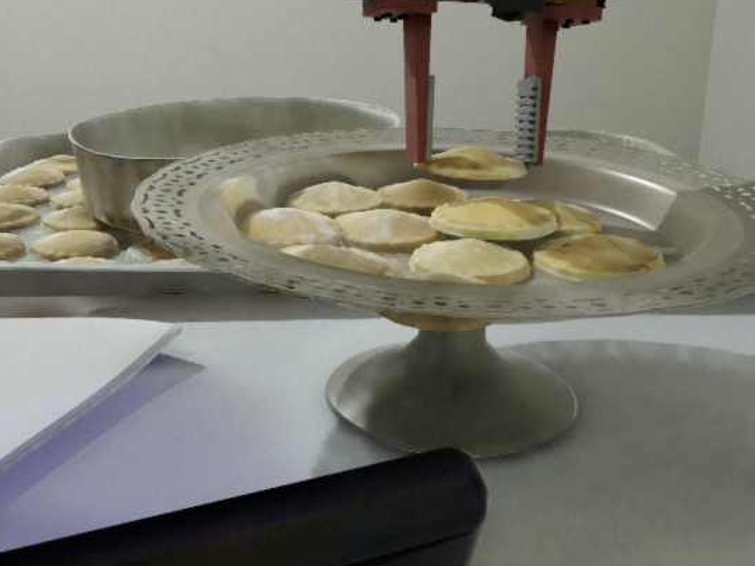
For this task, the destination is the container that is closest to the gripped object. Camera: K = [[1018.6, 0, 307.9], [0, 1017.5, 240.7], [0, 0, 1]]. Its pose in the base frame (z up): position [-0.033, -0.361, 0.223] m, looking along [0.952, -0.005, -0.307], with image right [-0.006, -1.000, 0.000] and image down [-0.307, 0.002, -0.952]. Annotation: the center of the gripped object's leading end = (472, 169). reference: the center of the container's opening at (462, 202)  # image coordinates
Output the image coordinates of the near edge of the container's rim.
(456, 283)

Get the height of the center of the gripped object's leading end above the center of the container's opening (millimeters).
4 mm

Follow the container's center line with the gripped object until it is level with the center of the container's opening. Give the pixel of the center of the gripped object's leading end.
(471, 178)

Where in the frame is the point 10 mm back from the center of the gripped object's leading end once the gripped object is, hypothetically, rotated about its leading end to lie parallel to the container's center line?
(473, 149)

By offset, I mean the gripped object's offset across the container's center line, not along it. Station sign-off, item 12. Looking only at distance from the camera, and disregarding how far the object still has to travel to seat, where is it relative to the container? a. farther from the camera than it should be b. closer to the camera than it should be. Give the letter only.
a

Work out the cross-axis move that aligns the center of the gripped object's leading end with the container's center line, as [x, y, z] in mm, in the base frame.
[-44.5, 11.3, 0.0]

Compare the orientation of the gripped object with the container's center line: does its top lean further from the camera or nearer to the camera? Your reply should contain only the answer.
Further

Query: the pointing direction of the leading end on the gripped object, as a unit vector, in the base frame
[-0.06, 0.05, -1.00]

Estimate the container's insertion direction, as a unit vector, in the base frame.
[0.00, 0.00, -1.00]

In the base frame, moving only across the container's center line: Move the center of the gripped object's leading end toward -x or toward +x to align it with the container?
-x

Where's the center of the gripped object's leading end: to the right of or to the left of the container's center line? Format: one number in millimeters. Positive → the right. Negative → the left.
4

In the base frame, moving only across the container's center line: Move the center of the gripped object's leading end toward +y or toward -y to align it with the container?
+y
